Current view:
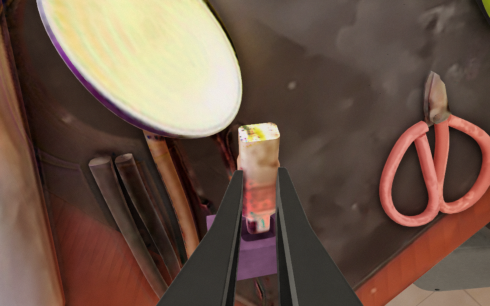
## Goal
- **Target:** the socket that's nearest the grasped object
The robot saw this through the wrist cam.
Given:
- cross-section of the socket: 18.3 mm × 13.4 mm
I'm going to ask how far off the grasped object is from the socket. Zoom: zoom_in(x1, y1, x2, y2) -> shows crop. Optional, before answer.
zoom_in(180, 130, 330, 280)
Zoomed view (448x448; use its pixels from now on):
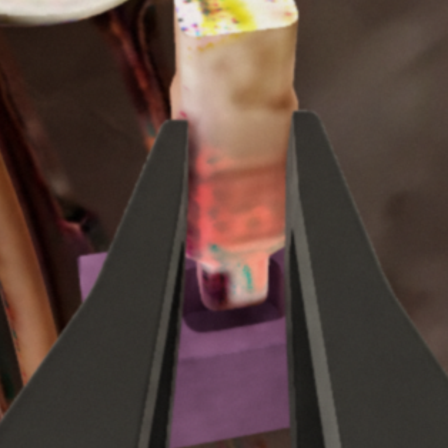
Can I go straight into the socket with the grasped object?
Yes. It's lined up and straight, so push it straight in.
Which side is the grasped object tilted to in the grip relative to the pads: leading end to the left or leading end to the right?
Right
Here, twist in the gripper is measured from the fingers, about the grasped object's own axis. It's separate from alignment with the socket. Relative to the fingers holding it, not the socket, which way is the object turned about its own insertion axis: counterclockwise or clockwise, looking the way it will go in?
Counterclockwise
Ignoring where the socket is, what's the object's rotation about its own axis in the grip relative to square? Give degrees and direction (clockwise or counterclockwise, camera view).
11° counterclockwise
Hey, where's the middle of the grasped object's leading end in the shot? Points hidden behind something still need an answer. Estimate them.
[231, 283]
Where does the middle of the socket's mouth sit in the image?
[233, 293]
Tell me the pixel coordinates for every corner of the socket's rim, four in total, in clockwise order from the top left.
[173, 270], [276, 254], [295, 317], [187, 336]
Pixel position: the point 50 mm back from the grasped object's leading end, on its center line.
[231, 56]
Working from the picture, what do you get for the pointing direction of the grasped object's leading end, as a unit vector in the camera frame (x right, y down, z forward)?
[0.03, 0.75, 0.66]
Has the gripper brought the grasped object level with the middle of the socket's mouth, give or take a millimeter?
No
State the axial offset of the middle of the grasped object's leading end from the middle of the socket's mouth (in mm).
3.0 mm
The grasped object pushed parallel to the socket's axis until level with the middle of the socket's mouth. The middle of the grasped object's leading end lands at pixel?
[232, 294]
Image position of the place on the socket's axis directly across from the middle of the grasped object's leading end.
[233, 282]
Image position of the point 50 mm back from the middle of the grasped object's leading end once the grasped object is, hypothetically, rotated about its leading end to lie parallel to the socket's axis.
[229, 55]
